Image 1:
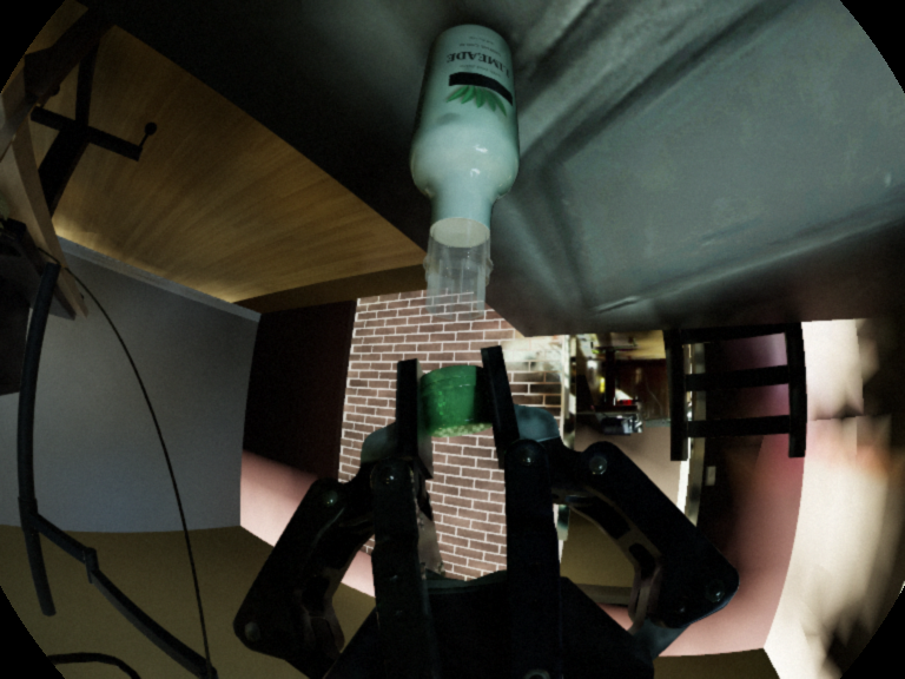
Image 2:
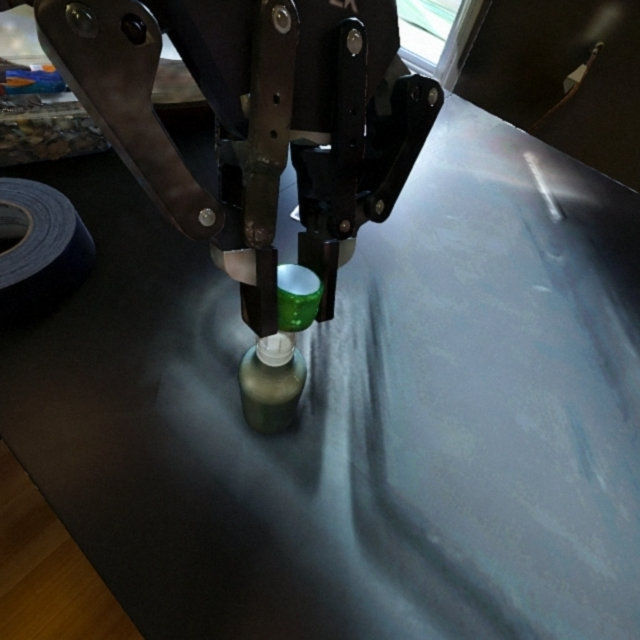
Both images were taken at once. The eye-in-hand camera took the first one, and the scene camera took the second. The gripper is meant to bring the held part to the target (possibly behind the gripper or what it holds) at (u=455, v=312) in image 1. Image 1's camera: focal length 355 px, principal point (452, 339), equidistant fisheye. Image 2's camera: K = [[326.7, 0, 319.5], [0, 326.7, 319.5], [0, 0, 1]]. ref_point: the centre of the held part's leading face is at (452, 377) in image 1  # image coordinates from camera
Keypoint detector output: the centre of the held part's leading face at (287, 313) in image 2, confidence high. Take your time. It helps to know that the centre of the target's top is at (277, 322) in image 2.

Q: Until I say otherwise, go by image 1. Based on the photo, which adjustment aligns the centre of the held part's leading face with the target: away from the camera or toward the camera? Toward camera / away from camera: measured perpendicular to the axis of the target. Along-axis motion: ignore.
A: Toward

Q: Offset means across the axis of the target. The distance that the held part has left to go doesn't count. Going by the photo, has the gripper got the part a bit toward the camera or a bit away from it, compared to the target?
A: A bit away from the camera, 8.5 mm.

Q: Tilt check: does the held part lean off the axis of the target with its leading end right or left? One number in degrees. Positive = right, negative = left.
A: -11

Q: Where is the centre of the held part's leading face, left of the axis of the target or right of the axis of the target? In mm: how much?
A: Right, 0.7 mm

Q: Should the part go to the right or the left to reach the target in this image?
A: The left

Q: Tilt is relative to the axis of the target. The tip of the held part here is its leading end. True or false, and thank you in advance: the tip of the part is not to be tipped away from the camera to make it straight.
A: True
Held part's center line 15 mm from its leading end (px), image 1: (458, 417)
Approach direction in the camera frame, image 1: [0.06, -0.97, 0.22]
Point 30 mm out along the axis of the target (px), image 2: (281, 288)
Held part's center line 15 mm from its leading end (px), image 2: (293, 287)
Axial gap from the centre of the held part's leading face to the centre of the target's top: 21.8 mm
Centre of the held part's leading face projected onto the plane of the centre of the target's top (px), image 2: (284, 335)
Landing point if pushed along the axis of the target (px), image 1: (456, 318)

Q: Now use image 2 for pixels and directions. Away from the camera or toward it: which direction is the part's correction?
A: Away from the camera.

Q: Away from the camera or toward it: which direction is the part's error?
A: Toward the camera.
